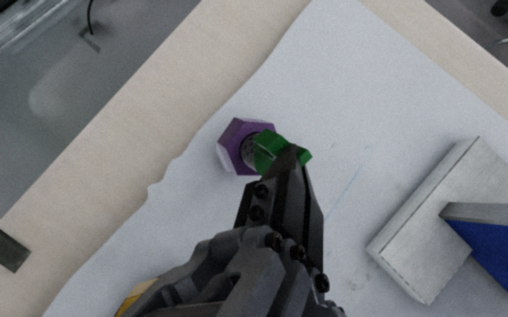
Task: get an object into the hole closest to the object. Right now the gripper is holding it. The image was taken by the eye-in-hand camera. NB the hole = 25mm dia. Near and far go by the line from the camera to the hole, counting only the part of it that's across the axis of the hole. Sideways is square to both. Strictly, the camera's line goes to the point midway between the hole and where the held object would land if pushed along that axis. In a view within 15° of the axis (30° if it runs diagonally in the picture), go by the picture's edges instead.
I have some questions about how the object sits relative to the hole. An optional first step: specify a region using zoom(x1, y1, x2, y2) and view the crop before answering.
zoom(200, 100, 340, 240)
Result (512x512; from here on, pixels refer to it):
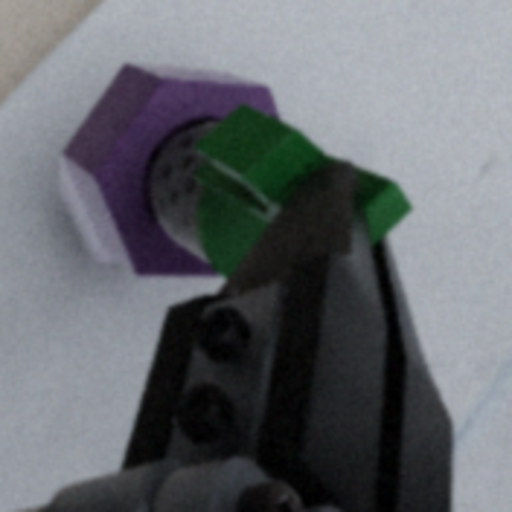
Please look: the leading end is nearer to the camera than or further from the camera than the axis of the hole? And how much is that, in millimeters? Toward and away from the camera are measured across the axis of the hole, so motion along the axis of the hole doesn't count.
nearer, 2 mm
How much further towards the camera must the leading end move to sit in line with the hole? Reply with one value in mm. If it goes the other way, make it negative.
-2
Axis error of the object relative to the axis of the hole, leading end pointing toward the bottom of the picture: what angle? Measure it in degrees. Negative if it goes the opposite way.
0.7
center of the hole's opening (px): (204, 182)
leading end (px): (201, 179)
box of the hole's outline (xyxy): [142, 116, 264, 246]
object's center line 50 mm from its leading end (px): (344, 257)
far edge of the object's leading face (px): (243, 204)
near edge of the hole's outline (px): (152, 152)
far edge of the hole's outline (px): (254, 211)
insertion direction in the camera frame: [-0.41, -0.26, 0.87]
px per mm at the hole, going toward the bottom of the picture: 5.3
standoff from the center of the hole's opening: 2 mm
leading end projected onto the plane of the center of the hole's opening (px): (196, 177)
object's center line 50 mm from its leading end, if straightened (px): (343, 261)
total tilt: 0.8°
